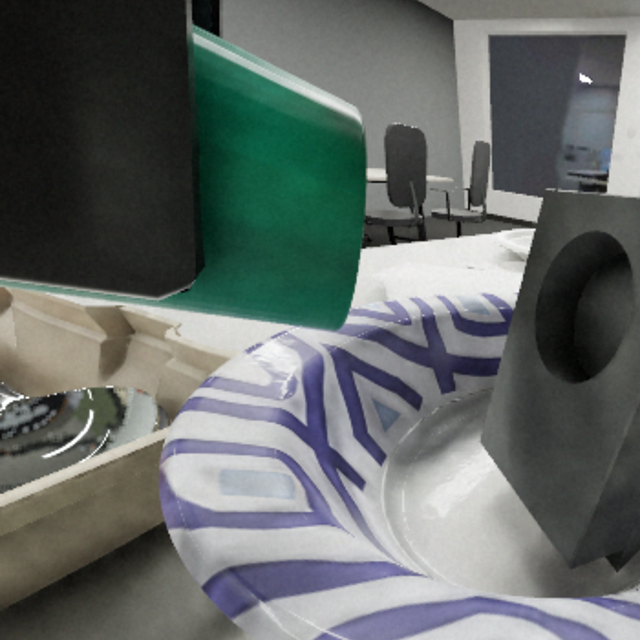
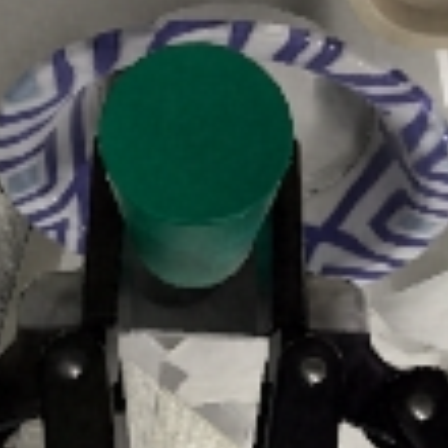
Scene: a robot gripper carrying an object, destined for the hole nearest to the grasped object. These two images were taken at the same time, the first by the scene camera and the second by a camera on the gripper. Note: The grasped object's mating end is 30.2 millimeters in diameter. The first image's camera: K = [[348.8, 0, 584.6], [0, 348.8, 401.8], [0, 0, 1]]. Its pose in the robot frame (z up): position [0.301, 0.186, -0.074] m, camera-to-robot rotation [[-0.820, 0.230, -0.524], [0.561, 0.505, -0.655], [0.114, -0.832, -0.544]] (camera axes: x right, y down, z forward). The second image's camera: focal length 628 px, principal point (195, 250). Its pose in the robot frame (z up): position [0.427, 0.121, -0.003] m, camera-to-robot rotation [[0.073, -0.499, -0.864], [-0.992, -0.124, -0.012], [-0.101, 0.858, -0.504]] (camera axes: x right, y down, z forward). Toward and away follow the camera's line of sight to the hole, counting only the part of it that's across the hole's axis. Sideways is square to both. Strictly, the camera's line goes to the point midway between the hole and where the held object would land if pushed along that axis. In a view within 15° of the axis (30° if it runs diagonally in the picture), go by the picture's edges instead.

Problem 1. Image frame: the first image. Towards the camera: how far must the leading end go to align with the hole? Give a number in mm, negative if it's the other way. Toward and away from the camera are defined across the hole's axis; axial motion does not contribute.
3.7

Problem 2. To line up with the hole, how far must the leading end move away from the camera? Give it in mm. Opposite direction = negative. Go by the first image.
-3.7

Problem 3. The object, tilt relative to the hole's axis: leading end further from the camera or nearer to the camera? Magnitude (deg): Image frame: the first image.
1° further
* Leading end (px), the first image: (345, 228)
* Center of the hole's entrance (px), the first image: (576, 309)
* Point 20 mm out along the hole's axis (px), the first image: (492, 286)
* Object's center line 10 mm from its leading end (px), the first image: (250, 199)
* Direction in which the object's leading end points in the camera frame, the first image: [0.74, 0.03, 0.68]
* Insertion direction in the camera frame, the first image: [0.75, 0.03, 0.66]
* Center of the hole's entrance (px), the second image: (175, 254)
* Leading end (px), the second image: (192, 227)
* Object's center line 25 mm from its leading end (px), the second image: (194, 196)
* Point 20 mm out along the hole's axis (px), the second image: (176, 239)
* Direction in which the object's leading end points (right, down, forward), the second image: [-0.02, 0.21, 0.98]
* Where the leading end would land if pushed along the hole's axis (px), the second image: (187, 262)
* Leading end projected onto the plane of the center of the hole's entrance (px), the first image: (569, 295)
